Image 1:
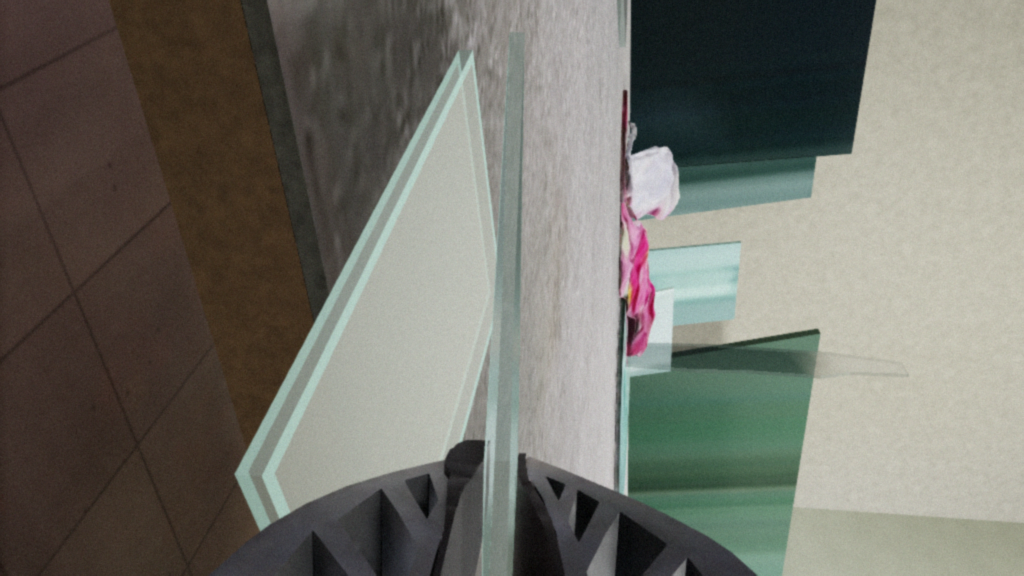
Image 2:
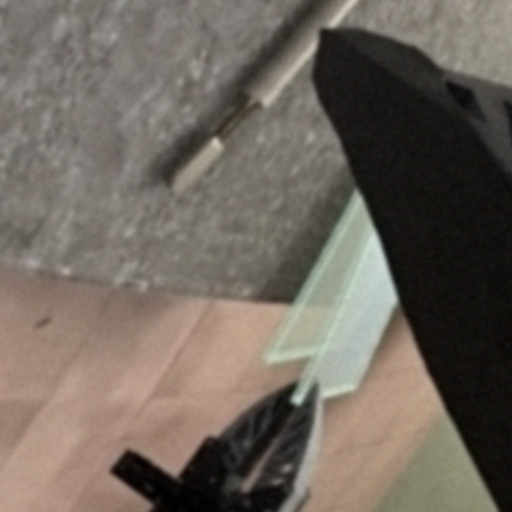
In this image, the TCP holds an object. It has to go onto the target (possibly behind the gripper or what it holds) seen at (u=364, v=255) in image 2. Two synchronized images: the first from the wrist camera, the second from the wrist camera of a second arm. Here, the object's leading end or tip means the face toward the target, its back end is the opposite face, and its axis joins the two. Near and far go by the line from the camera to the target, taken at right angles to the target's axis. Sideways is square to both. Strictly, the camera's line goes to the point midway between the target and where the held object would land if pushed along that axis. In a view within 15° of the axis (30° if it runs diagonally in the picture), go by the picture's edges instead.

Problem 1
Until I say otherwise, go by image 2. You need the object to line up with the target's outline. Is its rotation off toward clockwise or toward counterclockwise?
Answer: It's off toward clockwise.
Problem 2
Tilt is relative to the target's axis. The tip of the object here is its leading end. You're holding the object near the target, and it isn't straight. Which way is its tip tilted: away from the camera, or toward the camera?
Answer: toward
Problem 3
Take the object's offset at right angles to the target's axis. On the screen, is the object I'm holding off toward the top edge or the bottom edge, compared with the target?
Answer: bottom
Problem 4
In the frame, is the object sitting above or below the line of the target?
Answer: Below
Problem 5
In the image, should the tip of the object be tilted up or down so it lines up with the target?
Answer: up
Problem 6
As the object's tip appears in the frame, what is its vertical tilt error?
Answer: Tip tilted down
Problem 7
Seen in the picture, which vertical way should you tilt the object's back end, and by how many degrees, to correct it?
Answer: Down, 9°
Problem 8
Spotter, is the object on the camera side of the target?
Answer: Yes
